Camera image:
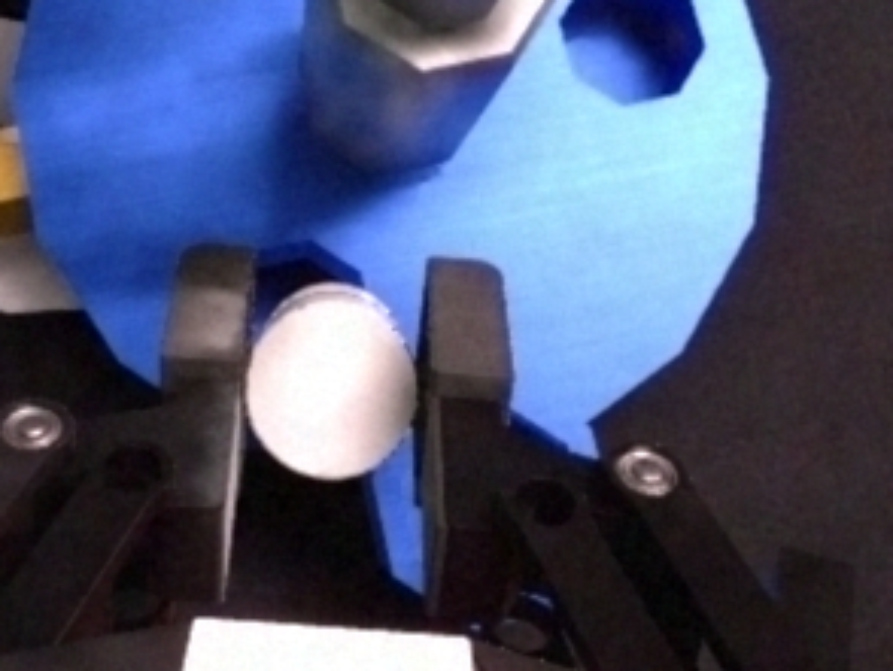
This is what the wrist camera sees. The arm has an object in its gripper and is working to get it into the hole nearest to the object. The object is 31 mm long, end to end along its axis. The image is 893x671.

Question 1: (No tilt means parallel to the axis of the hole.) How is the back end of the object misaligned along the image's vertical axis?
Tilted down

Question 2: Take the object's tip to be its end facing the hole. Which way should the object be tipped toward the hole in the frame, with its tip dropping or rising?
dropping

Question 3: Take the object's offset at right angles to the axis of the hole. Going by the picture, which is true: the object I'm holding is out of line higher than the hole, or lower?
lower

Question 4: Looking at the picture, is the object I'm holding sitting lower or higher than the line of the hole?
lower

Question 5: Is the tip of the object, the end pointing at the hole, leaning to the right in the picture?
Yes

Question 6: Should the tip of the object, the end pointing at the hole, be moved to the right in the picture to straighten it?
No

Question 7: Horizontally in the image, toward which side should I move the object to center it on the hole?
The left.

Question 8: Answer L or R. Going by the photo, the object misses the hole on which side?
R
